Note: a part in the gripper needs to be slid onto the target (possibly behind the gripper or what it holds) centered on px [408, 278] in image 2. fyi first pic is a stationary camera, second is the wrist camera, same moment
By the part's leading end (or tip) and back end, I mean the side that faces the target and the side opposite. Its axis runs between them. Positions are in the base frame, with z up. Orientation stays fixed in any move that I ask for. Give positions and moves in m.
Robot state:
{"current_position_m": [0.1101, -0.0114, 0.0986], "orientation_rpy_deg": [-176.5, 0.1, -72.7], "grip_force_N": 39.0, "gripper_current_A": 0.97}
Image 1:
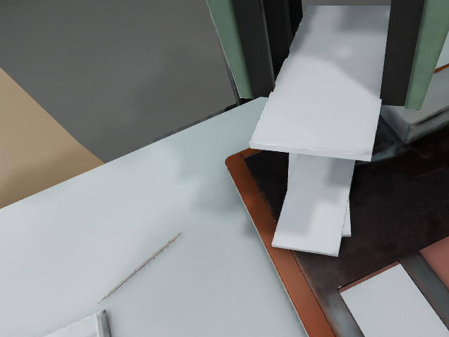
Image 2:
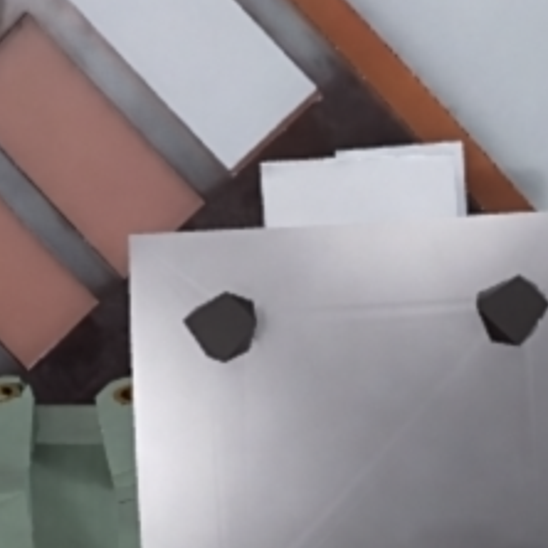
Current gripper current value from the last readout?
0.97 A

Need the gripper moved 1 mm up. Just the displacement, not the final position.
[0.0000, 0.0000, 0.0010]
